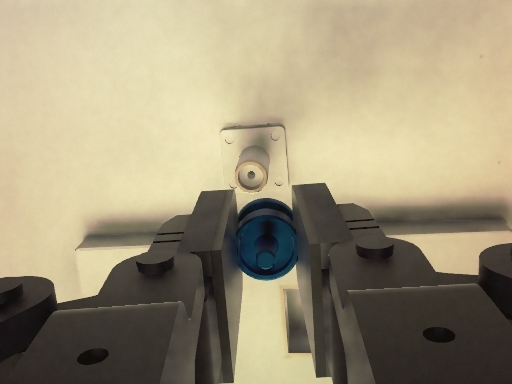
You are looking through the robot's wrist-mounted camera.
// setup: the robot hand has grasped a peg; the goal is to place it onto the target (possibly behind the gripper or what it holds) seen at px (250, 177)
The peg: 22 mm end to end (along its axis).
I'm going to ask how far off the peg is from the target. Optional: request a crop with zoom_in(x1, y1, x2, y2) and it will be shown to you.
zoom_in(160, 100, 380, 320)
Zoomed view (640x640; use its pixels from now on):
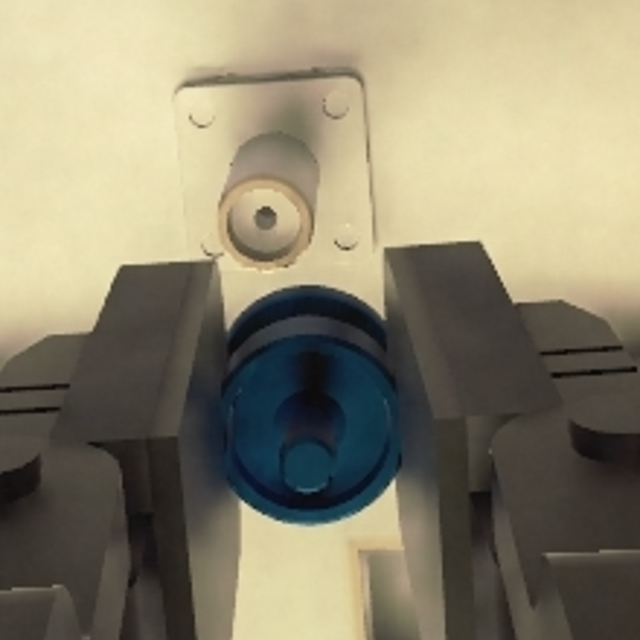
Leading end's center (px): (310, 371)
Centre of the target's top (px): (263, 226)
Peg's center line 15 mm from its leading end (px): (310, 431)
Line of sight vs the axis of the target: 18°
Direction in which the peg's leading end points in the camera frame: [0.02, -0.21, 0.98]
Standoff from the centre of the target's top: 13.0 mm
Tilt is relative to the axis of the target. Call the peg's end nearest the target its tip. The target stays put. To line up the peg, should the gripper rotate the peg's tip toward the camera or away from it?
Rotate the tip 7° toward the camera.
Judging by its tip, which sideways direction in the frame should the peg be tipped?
Right
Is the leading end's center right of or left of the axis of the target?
Right
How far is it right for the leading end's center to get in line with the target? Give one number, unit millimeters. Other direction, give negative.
-6.1
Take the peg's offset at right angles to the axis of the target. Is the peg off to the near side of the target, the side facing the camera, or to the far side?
far
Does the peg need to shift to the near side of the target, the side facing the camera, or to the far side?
near
